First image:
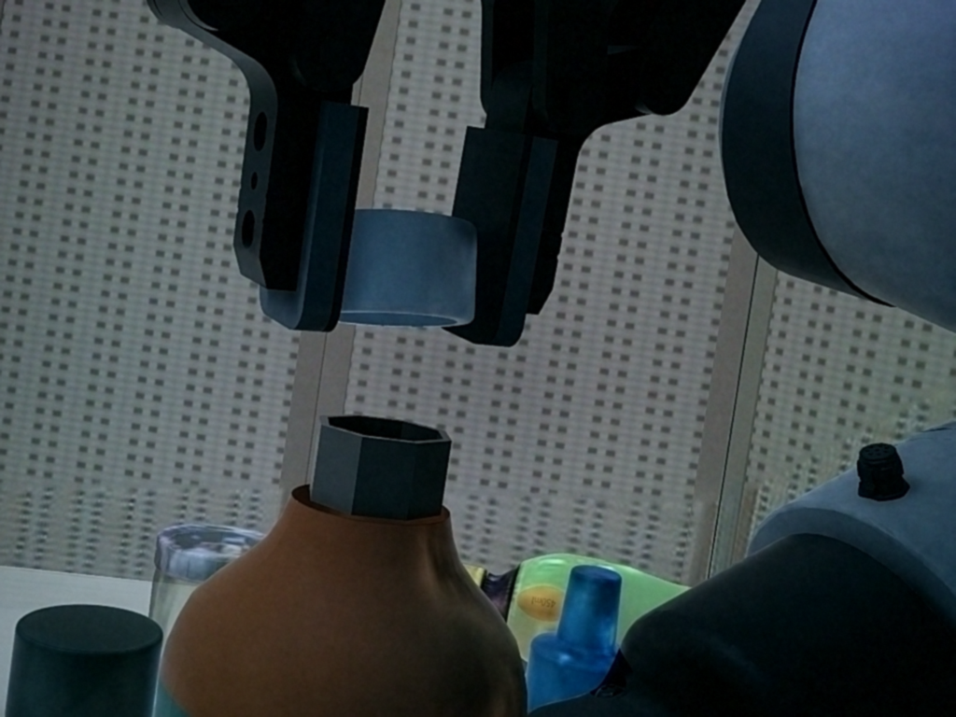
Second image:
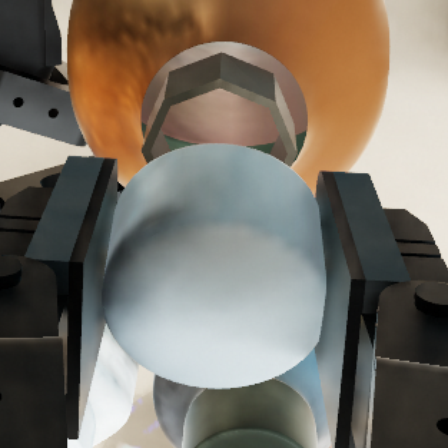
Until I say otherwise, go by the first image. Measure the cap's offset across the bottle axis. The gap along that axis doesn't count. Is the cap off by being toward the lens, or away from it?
Away from the lens, 3.0 mm.

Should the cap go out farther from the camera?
No

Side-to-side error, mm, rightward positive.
-1.8 mm

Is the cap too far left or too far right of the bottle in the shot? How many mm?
Left, 1.8 mm

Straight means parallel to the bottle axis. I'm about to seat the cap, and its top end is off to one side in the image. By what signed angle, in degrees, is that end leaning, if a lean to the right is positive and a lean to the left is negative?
-6°

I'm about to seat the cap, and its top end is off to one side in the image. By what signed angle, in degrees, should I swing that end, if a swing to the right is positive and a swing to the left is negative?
6°

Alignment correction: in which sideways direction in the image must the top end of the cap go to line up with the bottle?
Right

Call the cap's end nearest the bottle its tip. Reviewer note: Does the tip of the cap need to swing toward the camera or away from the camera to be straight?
The tip needs to swing 11° away from the camera.

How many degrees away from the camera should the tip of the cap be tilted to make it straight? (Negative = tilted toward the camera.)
11°

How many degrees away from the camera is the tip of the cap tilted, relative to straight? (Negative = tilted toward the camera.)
-11°
